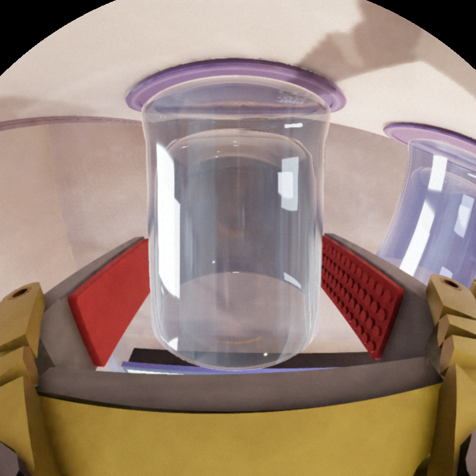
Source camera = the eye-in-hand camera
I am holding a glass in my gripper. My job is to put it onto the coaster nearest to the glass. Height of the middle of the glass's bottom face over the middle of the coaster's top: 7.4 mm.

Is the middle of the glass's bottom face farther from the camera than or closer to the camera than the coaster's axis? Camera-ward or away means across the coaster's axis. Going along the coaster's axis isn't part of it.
closer
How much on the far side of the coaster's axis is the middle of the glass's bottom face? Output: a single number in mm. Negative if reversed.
-20
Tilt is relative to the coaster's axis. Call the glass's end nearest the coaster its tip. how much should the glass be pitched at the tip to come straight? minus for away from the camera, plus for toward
+4°
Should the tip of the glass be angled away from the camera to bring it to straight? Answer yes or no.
no
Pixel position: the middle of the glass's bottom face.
[236, 104]
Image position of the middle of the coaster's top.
[235, 98]
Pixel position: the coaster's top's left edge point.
[133, 109]
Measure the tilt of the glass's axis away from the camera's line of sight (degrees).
74 deg
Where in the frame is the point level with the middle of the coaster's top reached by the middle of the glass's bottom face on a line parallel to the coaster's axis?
[236, 85]
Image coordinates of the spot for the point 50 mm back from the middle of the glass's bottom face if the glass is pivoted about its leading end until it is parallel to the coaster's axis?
[235, 231]
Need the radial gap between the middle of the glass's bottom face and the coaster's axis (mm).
20 mm
